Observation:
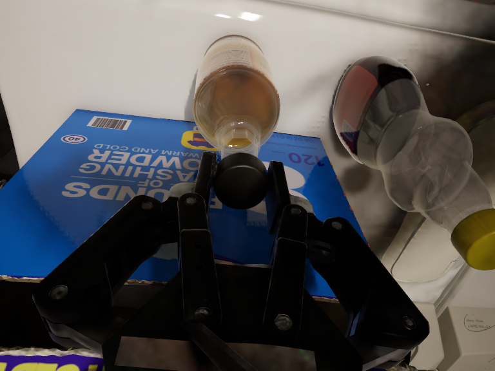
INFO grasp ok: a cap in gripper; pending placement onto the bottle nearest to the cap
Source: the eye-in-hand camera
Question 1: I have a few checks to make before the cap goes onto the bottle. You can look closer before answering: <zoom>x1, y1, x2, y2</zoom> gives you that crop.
<zoom>170, 100, 270, 200</zoom>
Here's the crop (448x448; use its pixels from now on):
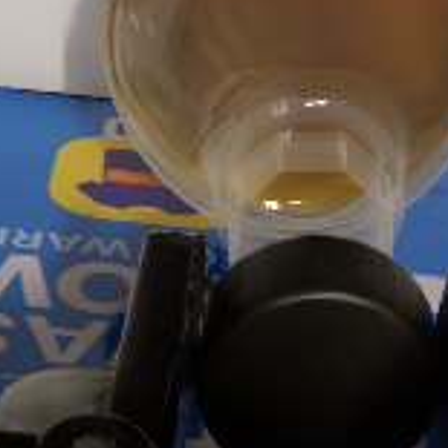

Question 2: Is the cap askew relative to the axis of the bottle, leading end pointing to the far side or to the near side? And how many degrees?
far side, 4°

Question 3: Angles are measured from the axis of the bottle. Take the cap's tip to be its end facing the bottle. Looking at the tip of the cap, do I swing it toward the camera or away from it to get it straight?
Toward

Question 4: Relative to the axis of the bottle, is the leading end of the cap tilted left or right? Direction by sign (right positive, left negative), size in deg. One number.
0
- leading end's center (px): (315, 340)
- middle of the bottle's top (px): (311, 236)
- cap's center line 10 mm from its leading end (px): (318, 381)
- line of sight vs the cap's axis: 30°
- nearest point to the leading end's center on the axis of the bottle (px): (317, 340)
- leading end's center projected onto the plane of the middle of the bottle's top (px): (310, 237)
